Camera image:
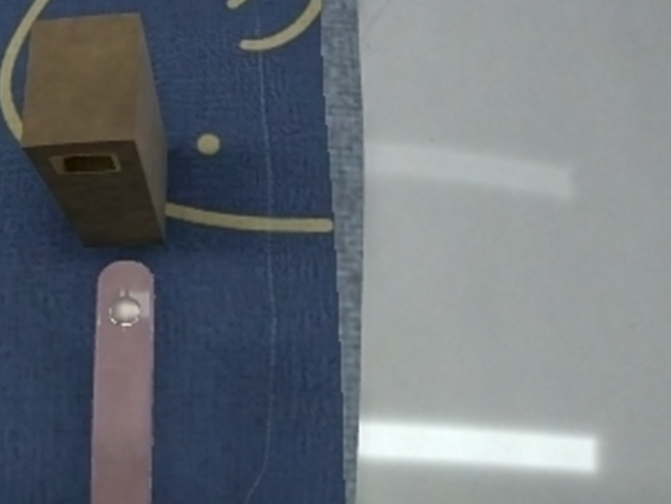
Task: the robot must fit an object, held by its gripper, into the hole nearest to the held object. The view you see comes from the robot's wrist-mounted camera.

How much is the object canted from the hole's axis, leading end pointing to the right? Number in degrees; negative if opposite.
0.4
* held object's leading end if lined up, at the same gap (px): (81, 270)
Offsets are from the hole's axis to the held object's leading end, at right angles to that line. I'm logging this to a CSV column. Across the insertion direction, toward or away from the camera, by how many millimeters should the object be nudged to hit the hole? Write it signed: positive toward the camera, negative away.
-3
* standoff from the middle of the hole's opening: 25 mm
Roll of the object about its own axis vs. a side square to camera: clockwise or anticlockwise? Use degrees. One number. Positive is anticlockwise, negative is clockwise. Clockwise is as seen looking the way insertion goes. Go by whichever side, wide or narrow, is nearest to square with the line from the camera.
3.0
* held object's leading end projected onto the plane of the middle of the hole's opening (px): (130, 159)
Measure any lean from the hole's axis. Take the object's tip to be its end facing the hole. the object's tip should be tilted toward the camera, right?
yes
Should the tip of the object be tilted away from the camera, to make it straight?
No
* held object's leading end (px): (127, 266)
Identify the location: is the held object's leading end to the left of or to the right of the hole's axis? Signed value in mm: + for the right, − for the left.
10
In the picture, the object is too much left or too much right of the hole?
Too much right
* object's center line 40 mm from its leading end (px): (122, 454)
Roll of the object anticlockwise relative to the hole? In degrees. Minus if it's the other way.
-5.3
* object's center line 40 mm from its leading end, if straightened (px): (122, 457)
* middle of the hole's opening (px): (85, 164)
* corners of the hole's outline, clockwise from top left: (54, 157), (110, 154), (116, 170), (62, 173)
